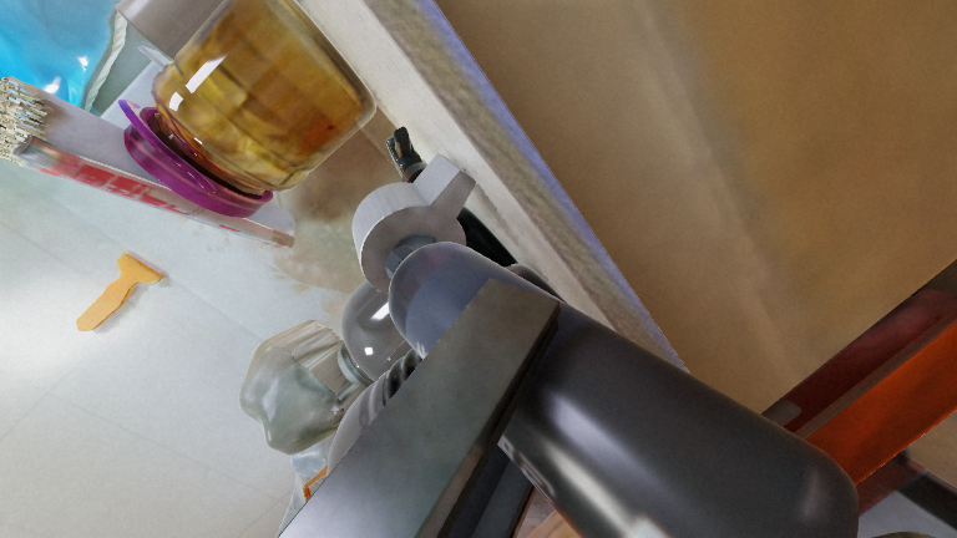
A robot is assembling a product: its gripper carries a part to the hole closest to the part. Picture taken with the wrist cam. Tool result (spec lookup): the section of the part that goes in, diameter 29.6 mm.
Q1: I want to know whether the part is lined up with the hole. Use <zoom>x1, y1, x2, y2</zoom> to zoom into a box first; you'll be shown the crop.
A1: <zoom>310, 130, 510, 330</zoom>
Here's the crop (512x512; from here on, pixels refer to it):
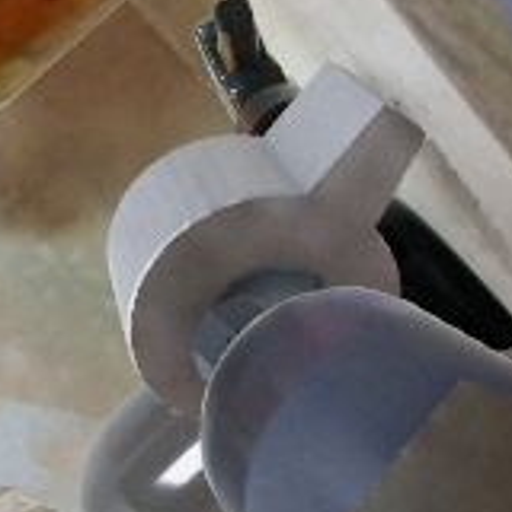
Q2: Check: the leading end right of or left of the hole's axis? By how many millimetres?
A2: 8.9 mm left
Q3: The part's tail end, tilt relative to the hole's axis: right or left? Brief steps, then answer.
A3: Leading end at (237, 340)
30 mm back along its center line: (317, 404)
If it were straight, that would be at (276, 426)
The difference has a component of 46.5 px right
At about 5.61 px/mm, that's 46.5 / 5.61 = 8.3 mm
Its tail end leans asin(8.3 / 30) = 16° that way, so its leading end points left
So: Right
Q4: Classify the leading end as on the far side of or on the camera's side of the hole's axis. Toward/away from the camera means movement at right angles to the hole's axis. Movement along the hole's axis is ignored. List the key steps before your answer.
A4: Leading end at (237, 340), hole at (274, 323)
Gap along the axis ≈ 19.3 mm
Pushed straight in, it lands at (217, 295)
Its miss has a component of 48.3 px towards the camera
Scale that way ≈ 3.64 px/mm
Offset = 48.3 / 3.64 = 13.3 mm
So: Camera's side
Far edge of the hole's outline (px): (296, 370)
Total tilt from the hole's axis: 16 degrees
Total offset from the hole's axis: 16.0 mm
